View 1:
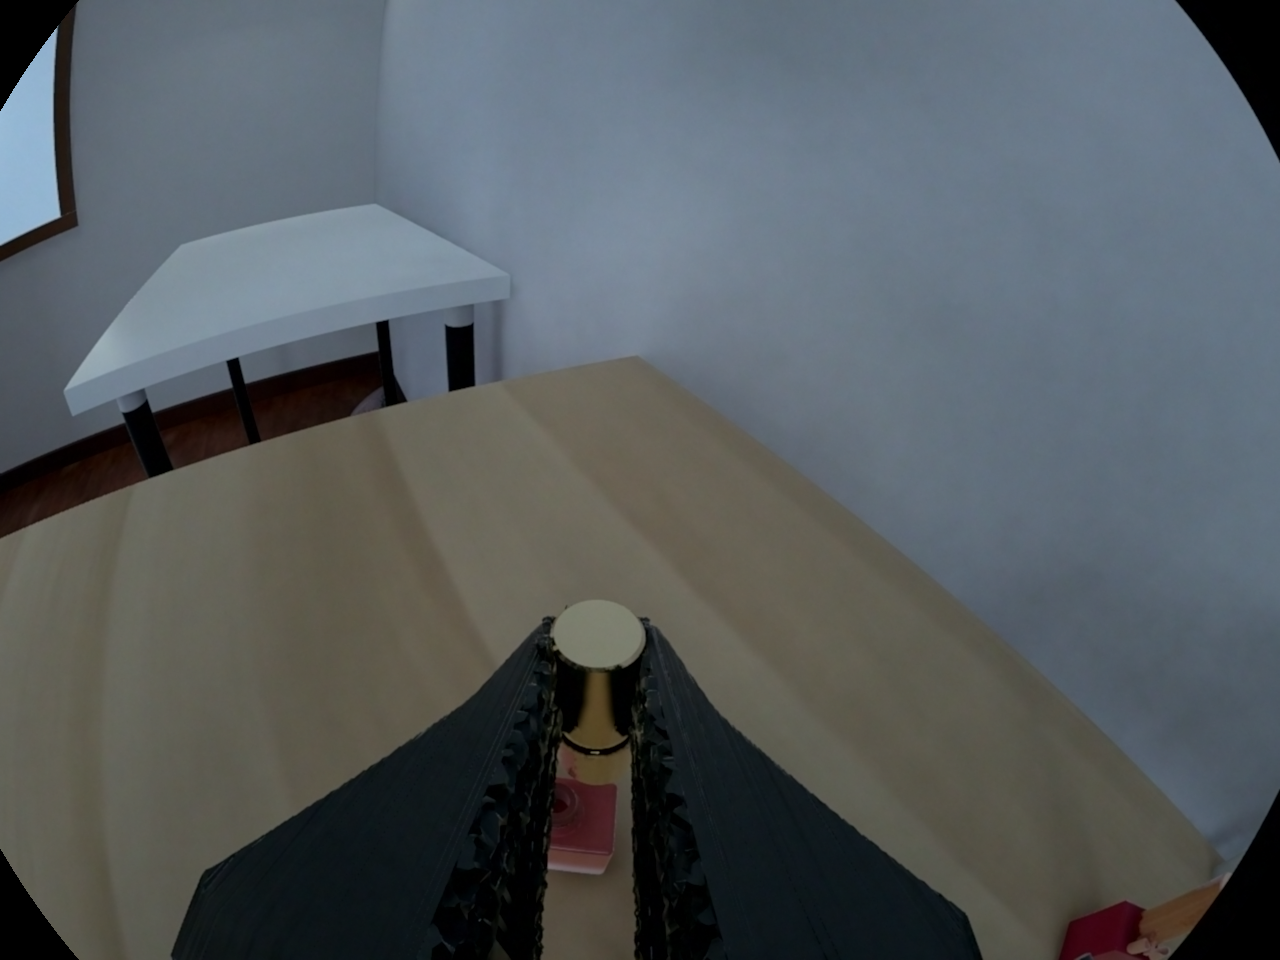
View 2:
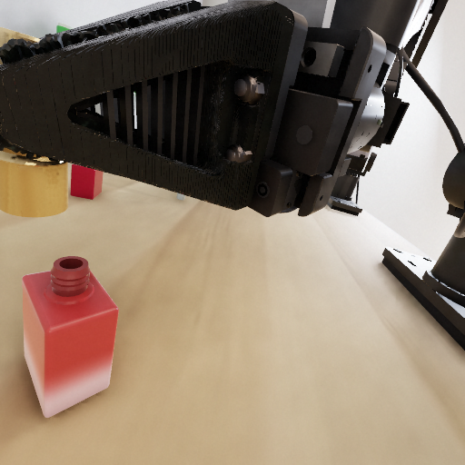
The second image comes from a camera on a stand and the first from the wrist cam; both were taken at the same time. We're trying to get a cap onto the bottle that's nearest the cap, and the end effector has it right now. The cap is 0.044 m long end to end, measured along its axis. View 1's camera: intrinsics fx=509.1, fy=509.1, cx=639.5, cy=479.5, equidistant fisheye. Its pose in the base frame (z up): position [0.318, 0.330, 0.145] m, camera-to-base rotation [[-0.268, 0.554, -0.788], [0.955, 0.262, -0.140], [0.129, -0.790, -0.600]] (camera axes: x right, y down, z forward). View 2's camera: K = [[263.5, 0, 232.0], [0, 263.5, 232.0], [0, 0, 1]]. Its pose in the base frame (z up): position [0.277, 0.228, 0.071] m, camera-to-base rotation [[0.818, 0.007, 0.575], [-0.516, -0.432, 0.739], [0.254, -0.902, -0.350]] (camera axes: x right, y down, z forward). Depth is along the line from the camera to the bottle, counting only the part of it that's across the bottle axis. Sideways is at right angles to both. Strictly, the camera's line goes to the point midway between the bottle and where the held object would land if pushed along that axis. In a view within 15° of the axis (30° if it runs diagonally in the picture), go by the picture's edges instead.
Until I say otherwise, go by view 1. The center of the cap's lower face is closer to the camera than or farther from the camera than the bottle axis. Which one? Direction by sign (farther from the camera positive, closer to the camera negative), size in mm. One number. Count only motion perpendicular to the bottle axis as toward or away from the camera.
7.8

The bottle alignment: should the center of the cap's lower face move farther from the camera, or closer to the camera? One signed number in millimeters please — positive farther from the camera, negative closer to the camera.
-7.8

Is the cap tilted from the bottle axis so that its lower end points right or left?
right

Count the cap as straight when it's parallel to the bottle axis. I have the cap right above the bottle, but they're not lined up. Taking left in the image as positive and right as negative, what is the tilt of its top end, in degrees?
4°

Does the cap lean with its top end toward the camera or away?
away

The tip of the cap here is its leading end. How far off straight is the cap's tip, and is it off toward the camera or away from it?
3°, toward the camera

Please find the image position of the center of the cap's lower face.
(596, 750)

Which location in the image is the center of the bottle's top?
(555, 800)

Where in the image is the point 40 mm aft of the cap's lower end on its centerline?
(597, 645)

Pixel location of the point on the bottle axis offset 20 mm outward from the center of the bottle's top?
(555, 775)

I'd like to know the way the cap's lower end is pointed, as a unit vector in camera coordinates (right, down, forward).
[-0.07, 0.83, 0.55]

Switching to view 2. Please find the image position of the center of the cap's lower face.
(35, 204)

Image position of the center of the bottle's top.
(71, 263)

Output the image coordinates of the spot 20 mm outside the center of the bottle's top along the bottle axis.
(74, 207)

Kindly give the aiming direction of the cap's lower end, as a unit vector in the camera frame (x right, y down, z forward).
[-0.26, 0.87, 0.43]

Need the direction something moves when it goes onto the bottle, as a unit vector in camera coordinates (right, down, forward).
[-0.25, 0.90, 0.35]

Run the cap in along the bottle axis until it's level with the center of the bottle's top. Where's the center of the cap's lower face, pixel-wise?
(35, 255)

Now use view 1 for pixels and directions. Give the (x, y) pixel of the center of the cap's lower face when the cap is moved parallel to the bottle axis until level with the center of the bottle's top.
(592, 775)

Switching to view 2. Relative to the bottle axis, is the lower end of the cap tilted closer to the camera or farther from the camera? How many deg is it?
farther, 4°

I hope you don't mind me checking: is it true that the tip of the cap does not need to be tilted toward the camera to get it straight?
No
